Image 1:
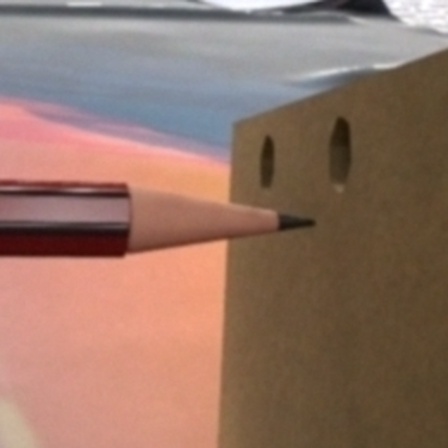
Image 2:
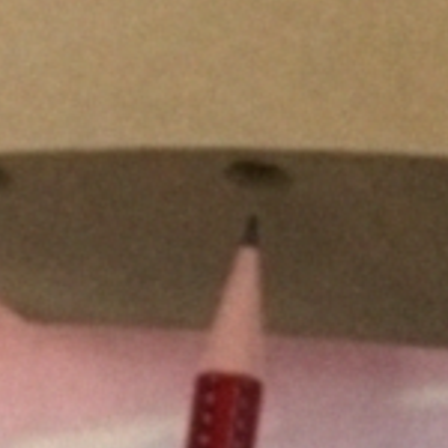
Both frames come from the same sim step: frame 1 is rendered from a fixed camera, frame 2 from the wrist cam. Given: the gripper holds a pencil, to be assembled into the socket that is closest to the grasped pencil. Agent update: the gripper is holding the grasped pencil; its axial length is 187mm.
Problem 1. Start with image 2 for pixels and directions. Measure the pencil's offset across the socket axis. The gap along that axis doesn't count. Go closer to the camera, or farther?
Closer.
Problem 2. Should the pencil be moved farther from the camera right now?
No
